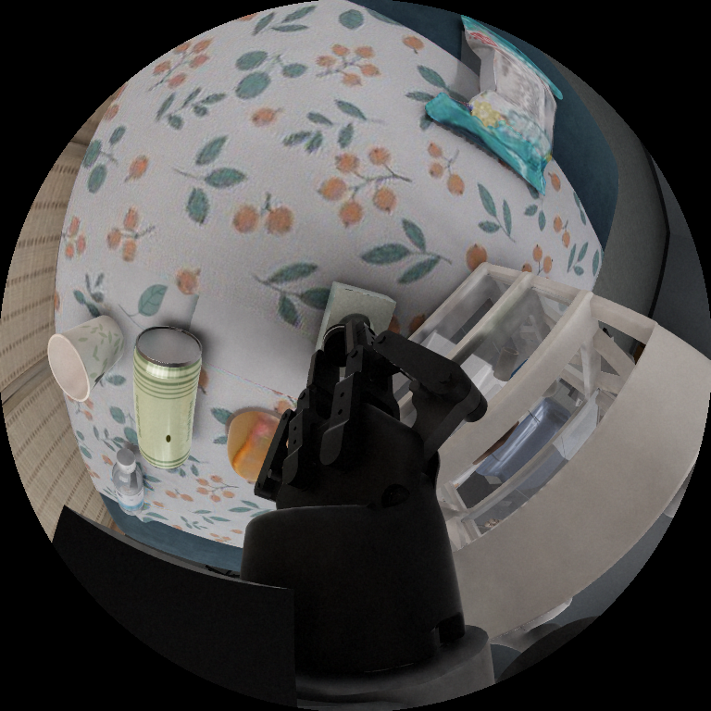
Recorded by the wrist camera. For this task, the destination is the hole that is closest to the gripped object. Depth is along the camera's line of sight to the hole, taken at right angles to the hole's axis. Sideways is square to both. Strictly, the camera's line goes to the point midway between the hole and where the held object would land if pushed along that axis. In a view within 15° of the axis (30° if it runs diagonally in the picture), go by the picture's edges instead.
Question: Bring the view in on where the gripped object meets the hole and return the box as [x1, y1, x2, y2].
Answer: [280, 300, 400, 420]
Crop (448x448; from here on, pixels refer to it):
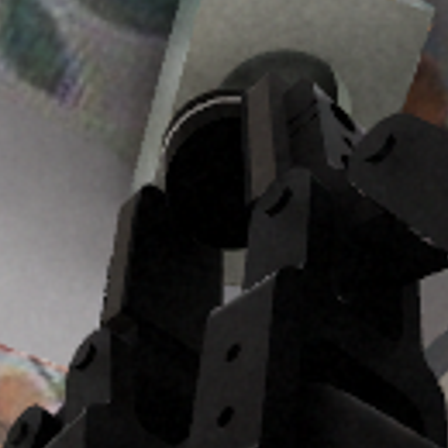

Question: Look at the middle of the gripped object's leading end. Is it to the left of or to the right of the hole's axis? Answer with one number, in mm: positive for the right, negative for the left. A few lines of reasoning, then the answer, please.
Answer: Leading end at (224, 147), hole at (281, 119)
Gap along the axis ≈ 10.4 mm
Pushed straight in, it lands at (218, 130)
Its miss has a component of 61.7 px to the left
Scale that way ≈ 4.54 px/mm
Offset = 61.7 / 4.54 = 13.6 mm
Answer: -13.6

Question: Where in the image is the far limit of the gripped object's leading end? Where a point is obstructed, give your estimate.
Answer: (248, 199)

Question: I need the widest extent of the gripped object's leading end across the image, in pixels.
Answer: 128 px

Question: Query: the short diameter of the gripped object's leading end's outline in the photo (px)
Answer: 117 px

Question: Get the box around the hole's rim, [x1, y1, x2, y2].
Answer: [209, 49, 351, 185]

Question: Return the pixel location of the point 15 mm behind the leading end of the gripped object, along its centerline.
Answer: (234, 175)

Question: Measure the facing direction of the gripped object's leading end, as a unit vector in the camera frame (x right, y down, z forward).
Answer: [-0.19, -0.42, 0.89]
